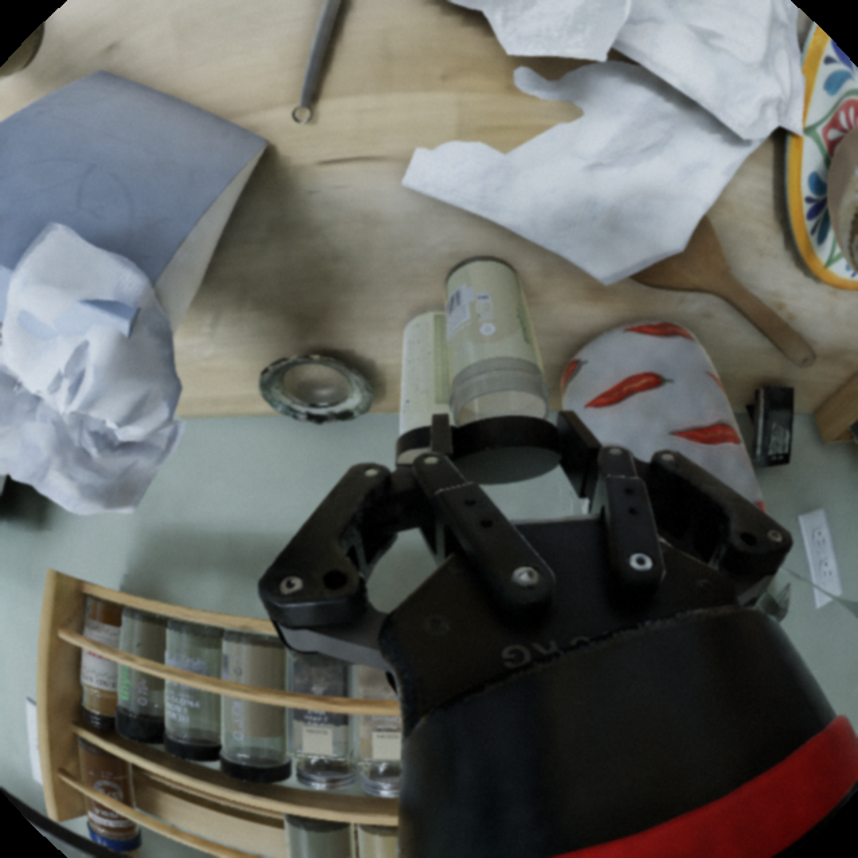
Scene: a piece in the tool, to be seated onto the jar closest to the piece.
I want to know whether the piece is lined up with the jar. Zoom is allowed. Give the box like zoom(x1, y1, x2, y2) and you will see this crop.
zoom(410, 330, 630, 550)
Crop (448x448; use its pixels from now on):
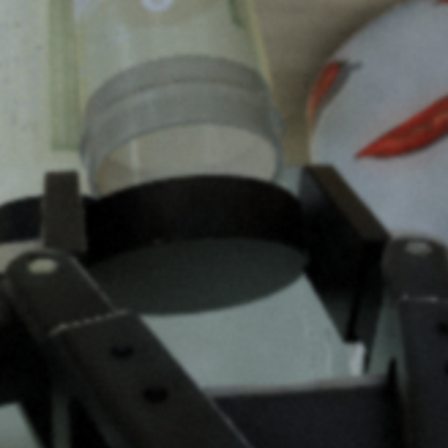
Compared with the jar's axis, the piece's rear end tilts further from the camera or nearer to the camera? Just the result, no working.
further
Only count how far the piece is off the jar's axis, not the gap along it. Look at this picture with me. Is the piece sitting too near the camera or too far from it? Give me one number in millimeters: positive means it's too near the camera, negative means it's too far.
+4.0 mm
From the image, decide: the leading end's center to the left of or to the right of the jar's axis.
left
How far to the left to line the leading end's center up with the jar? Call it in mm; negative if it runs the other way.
-1.9
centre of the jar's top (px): (187, 178)
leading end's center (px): (184, 227)
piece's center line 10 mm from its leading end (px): (189, 270)
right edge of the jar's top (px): (287, 165)
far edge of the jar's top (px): (192, 224)
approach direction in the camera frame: [-0.01, -0.87, 0.50]
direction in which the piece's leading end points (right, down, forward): [-0.03, -0.91, 0.42]
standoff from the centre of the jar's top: 14.7 mm
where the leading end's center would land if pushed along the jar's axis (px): (177, 170)
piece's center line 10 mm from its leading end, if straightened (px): (189, 268)
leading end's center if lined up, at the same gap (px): (194, 234)
